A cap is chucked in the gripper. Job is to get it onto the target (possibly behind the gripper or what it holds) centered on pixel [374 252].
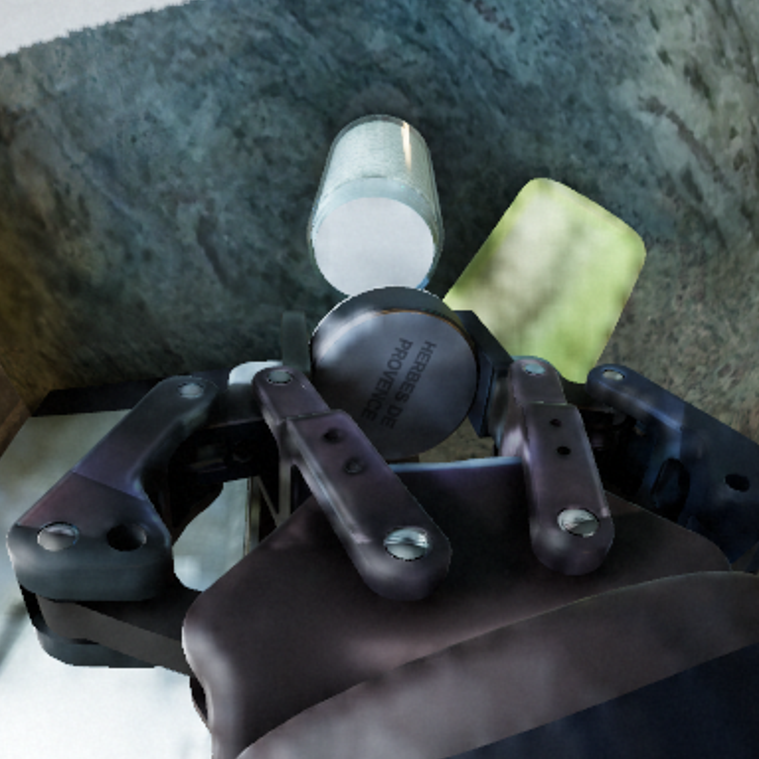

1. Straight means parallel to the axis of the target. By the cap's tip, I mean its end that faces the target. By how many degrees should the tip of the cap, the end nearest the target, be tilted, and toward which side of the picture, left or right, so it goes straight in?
9.5° to the right
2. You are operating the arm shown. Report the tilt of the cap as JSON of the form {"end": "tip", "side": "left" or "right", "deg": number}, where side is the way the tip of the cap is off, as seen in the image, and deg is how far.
{"end": "tip", "side": "left", "deg": 9.5}
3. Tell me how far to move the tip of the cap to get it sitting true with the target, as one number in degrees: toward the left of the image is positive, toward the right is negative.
-9.5°
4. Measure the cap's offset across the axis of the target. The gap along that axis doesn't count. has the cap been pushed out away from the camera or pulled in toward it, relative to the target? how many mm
pushed out away from the camera, 15.4 mm
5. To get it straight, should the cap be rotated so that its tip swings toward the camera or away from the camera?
Toward the camera
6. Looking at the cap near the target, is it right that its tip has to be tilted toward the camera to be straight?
Yes
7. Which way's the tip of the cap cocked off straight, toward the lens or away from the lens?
Away
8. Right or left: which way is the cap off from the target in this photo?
It's off to the right.
